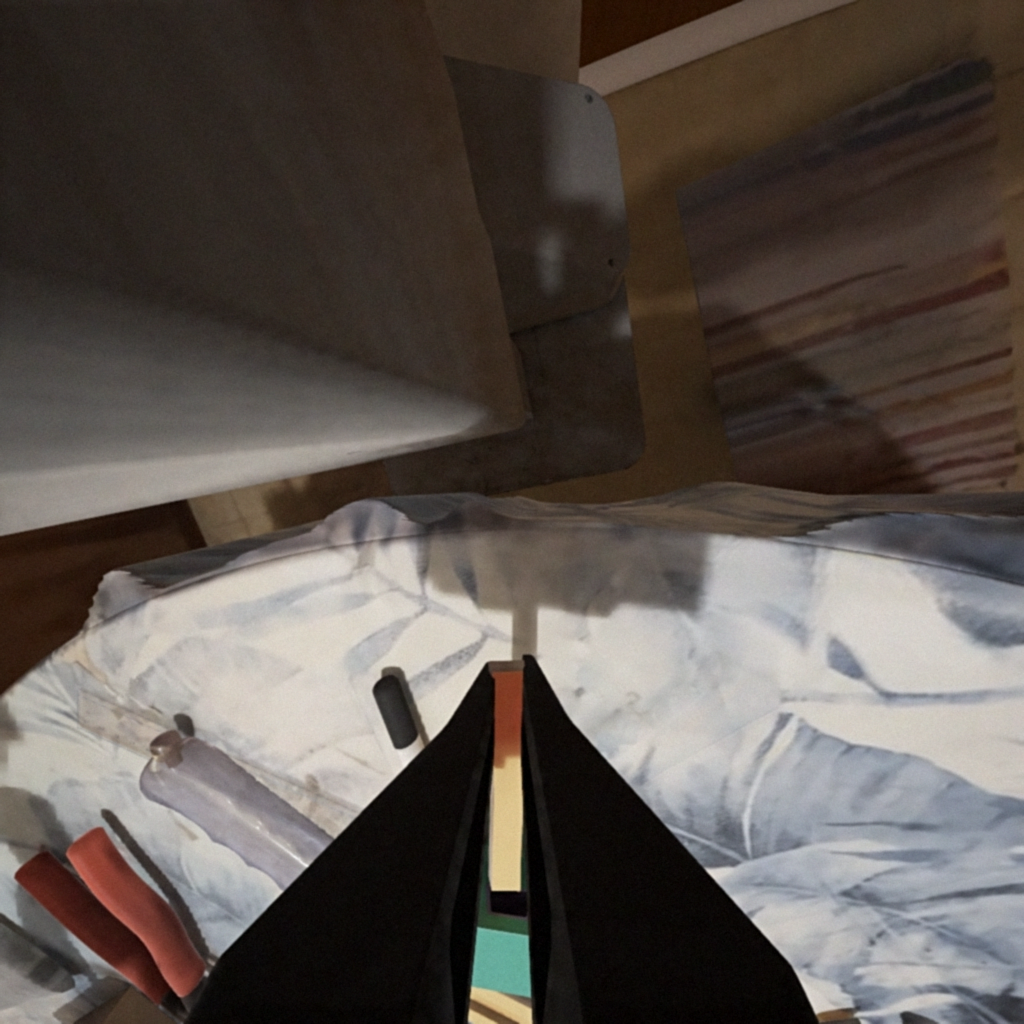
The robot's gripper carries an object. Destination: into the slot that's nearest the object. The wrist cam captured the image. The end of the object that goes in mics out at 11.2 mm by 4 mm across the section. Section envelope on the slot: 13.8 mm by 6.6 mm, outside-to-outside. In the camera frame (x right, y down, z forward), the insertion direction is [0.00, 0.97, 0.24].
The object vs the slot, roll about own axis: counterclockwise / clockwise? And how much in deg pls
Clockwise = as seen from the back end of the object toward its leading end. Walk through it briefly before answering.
Across its leading end, its midline runs from (488, 883) to (520, 884)
Matched to the slot, that would run from (488, 881) to (520, 886)
So it's rolled about 6° counterclockwise
=> 6° counterclockwise
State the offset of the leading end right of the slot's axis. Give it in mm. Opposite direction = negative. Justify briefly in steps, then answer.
Leading end at (504, 883), slot at (507, 901)
Gap along the axis ≈ 4.5 mm
Pushed straight in, it lands at (504, 892)
Its miss has a component of 3.1 px left
Scale that way ≈ 2.88 px/mm
Offset = 3.1 / 2.88 = 1.1 mm
=> -1.1
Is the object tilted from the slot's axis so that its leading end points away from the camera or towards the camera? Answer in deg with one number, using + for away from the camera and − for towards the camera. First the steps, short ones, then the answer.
If it were straight, the object would be seen about 30° from end-on
It's seen about 25° from end-on
Its back end leans 30 - 25 = 5° towards the camera, so its leading end points away from the camera
=> +5
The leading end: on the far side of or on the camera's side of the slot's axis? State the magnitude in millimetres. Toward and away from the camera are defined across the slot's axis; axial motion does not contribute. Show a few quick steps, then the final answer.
Leading end at (504, 883), slot at (507, 901)
Gap along the axis ≈ 4.5 mm
Pushed straight in, it lands at (504, 892)
Its miss has a component of 8.6 px away from the camera
Scale that way ≈ 3.72 px/mm
Offset = 8.6 / 3.72 = 2.3 mm
=> 2.3 mm to the far side
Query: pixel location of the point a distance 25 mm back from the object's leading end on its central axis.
(504, 837)
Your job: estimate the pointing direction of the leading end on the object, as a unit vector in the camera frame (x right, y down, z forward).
[-0.01, 0.94, 0.33]
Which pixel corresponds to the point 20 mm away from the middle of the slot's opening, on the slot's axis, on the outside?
(507, 859)
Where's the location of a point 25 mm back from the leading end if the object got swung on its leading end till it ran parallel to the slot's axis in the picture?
(504, 829)
